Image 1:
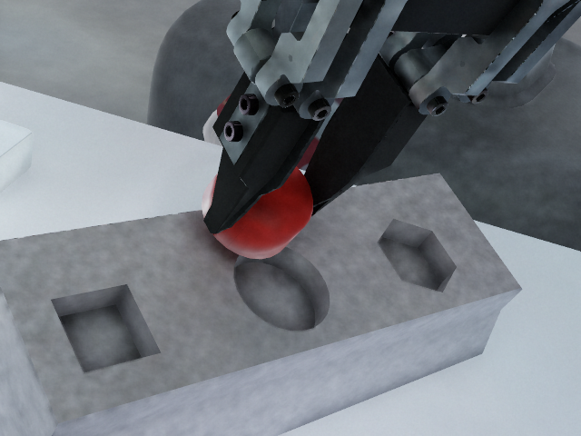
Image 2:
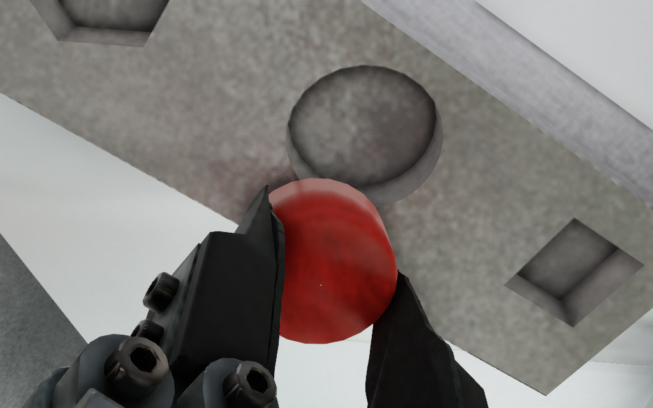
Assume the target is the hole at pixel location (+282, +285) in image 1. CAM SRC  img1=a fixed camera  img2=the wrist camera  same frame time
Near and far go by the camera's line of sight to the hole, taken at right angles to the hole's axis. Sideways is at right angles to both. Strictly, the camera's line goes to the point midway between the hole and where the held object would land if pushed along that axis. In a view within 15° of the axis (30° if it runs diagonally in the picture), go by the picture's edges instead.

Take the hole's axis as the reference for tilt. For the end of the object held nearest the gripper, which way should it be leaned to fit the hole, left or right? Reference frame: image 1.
left
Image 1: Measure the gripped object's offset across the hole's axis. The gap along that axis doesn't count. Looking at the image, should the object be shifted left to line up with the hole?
No
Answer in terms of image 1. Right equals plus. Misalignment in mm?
-21.8 mm
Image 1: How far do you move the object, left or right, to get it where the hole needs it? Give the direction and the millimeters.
21.8 mm right
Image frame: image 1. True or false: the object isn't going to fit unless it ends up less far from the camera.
True
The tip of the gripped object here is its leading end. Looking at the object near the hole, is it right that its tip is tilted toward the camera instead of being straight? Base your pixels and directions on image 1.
No
